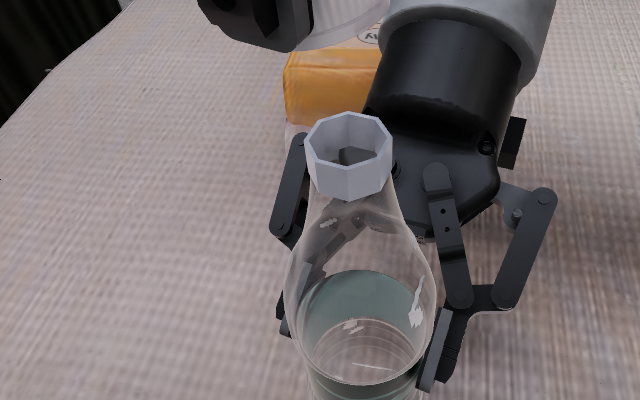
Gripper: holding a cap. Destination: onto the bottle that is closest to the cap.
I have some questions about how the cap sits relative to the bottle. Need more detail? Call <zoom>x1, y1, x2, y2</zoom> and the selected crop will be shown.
<zoom>110, 0, 410, 300</zoom>
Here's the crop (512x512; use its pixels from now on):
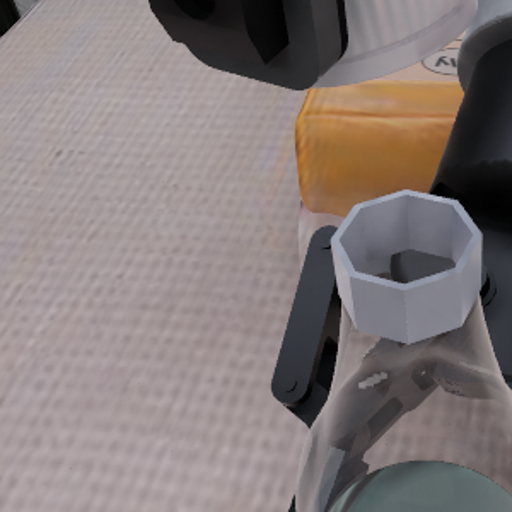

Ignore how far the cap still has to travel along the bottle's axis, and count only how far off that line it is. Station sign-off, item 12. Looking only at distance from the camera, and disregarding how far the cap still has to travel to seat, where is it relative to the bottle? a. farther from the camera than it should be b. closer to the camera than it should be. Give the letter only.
a

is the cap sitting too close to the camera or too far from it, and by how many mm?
too far from the camera, 3 mm

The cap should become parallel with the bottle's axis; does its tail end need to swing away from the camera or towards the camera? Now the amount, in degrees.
5.8° towards

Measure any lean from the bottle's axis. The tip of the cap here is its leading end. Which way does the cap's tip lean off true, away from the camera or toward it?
Toward

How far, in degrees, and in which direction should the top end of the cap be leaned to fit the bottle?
10.7° to the right
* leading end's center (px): (369, 32)
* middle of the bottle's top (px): (406, 236)
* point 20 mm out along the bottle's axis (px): (399, 139)
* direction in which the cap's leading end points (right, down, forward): [0.28, 0.71, 0.65]
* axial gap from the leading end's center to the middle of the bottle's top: 37 mm
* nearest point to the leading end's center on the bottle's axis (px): (393, 39)
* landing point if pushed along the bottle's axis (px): (386, 228)
